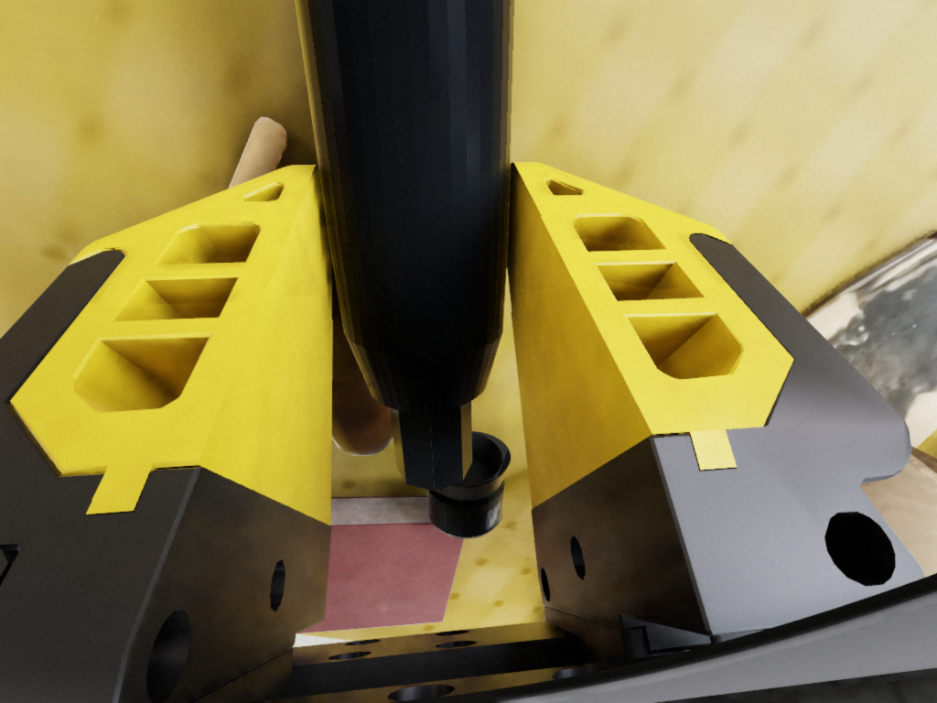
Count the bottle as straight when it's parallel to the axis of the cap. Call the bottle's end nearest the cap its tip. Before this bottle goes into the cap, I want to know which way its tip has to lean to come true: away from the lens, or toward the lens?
Away from the lens

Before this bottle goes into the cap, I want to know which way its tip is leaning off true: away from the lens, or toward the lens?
Toward the lens

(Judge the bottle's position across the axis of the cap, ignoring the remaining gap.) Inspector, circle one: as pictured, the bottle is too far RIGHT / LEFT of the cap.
Left

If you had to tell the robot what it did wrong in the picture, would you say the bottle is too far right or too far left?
I'd say it's too far left.

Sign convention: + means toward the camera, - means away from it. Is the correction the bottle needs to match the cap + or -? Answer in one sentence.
The correction is -.

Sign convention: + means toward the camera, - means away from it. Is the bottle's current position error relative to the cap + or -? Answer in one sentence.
The error is +.

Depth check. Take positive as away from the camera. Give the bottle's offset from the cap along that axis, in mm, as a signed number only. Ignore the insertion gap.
-17.7
